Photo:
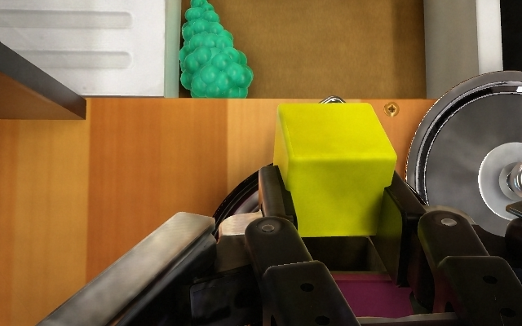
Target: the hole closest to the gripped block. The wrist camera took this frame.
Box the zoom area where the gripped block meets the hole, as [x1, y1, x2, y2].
[180, 16, 490, 326]
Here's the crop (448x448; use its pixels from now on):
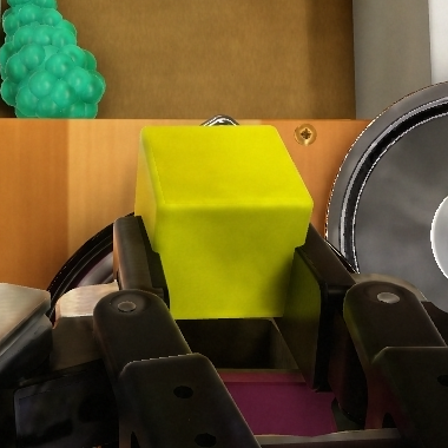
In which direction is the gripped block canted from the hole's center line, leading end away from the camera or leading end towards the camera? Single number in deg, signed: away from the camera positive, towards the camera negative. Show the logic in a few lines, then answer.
If it were straight, the gripped block would be seen about 75° from end-on
It's seen about 51° from end-on
Its back end leans 75 - 51 = 24° towards the camera, so its leading end points away from the camera
So: 24
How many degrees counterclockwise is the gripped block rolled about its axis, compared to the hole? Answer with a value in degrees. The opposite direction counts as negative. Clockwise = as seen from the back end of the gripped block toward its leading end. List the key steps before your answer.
Across its leading end, its midline runs from (139, 276) to (271, 273)
Matched to the hole, that would run from (138, 273) to (272, 276)
So it's rolled about 4° counterclockwise
So: 4
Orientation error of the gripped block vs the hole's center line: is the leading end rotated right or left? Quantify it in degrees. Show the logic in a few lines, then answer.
Leading end at (205, 274)
20 mm back along its center line: (216, 198)
If it were straight, that would be at (210, 183)
The difference has a component of 7.7 px right
At about 4.88 px/mm, that's 7.7 / 4.88 = 1.6 mm
Its back end leans asin(1.6 / 20) = 5° that way, so its leading end points left
So: left, 5°
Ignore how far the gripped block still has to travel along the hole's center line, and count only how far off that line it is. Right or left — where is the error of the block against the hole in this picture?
Left
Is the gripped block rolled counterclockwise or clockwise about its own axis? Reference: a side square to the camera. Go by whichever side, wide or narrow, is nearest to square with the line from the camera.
counterclockwise
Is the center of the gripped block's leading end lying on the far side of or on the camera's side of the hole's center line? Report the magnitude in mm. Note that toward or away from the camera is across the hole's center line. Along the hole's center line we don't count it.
camera's side, 6.8 mm
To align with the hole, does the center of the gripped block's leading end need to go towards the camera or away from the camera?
away
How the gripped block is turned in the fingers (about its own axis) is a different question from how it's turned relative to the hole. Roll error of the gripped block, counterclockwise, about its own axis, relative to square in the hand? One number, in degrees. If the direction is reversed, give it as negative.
1
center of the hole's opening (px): (216, 341)
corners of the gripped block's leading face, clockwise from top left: (131, 234), (255, 232), (289, 319), (147, 323)
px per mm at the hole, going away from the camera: 1.5
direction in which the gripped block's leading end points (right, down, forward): [-0.05, 0.81, 0.58]
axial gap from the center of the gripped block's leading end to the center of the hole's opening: 17.4 mm
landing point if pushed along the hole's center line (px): (202, 351)
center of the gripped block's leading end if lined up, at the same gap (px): (220, 267)
